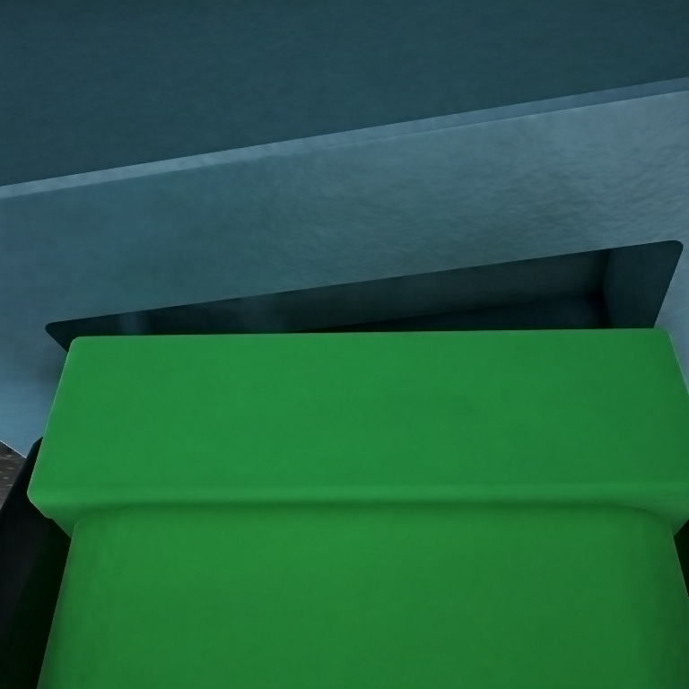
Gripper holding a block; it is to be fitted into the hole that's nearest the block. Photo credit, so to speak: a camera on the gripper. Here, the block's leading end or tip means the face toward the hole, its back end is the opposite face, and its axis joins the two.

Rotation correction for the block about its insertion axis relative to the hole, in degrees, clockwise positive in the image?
-8
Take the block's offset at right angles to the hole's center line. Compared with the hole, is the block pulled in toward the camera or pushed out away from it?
Pushed out
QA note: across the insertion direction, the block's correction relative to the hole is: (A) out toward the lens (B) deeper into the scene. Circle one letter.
A
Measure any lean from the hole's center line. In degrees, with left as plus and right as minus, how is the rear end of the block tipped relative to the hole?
+3°
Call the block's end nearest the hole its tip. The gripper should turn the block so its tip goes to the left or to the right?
So the tip goes to the left.
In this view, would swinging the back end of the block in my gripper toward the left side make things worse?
Yes
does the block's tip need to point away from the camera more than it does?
no
